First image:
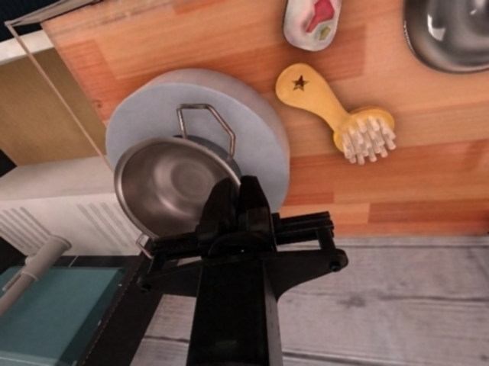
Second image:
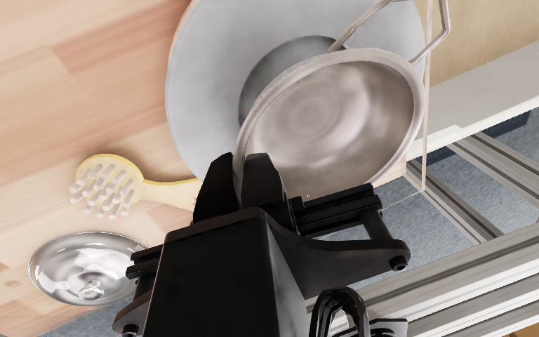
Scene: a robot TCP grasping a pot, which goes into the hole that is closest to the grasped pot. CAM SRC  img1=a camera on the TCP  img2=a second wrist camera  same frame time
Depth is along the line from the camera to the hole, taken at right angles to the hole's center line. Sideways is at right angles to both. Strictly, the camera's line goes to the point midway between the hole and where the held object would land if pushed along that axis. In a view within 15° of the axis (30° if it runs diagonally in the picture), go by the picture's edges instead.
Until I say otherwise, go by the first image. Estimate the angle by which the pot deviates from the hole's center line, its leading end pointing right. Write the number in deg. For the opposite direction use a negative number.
4.9
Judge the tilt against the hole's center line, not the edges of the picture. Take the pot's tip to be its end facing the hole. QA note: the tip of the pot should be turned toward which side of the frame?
Left
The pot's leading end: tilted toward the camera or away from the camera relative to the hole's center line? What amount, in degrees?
7.9 deg away
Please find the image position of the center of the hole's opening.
[195, 177]
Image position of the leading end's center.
[193, 181]
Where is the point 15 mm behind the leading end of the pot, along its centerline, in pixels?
[186, 191]
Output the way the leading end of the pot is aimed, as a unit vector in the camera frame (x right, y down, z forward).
[0.17, -0.50, 0.85]
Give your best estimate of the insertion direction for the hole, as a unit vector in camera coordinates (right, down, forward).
[0.16, -0.63, 0.76]
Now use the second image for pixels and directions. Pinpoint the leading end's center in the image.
[309, 115]
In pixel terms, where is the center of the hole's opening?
[305, 110]
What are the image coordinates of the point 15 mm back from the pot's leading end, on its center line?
[320, 131]
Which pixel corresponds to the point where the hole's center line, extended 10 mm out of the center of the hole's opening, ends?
[312, 117]
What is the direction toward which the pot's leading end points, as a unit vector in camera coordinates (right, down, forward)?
[-0.27, -0.68, 0.68]
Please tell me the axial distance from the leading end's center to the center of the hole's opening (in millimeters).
6.0
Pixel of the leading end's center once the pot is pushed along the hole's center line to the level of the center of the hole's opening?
[305, 111]
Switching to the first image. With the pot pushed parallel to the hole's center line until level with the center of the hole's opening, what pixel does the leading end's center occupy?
[196, 177]
